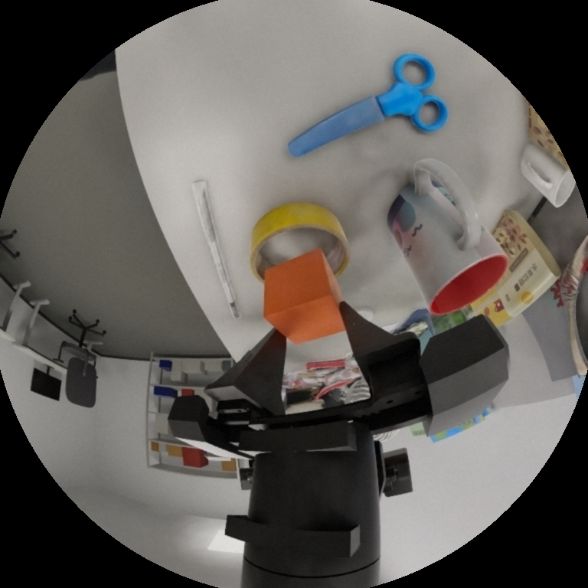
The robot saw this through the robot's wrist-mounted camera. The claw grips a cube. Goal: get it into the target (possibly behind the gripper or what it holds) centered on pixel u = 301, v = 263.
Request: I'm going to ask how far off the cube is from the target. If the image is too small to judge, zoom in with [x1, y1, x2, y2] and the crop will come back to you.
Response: [200, 190, 380, 370]
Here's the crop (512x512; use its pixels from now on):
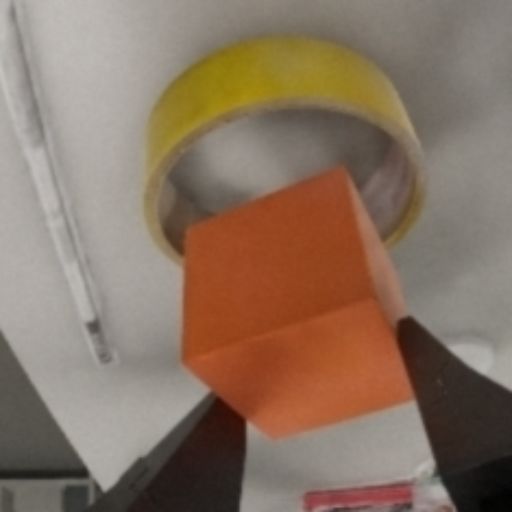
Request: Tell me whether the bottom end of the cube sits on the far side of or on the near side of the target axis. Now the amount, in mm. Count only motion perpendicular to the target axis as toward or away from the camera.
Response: 10 mm to the far side
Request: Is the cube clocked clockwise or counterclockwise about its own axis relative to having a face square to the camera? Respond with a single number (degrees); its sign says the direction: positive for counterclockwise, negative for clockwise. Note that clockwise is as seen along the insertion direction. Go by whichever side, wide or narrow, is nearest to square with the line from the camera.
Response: 18
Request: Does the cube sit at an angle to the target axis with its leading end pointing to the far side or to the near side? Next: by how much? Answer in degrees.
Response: 6 degrees to the far side
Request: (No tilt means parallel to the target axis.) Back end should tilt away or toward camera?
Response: away
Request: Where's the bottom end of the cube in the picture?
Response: (297, 251)
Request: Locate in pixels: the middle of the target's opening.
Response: (288, 208)
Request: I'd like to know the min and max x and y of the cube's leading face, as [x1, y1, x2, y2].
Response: [183, 162, 396, 319]
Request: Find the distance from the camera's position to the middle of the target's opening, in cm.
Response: 18.4 cm
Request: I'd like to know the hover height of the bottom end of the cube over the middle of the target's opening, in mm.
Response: 10
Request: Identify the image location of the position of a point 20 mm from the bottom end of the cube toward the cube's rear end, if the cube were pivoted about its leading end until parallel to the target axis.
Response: (306, 305)
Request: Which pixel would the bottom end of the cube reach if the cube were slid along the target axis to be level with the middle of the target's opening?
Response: (293, 227)
